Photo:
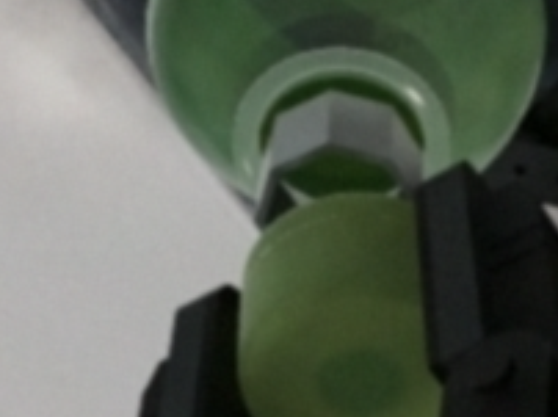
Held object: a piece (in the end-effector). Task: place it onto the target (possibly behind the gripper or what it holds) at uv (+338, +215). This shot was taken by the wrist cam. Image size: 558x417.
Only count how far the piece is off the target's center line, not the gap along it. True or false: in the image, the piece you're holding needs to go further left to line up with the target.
True

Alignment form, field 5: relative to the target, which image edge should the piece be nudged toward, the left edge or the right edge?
Left edge

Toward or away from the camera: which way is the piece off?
Toward the camera

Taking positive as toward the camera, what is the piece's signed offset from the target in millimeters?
+7.3 mm
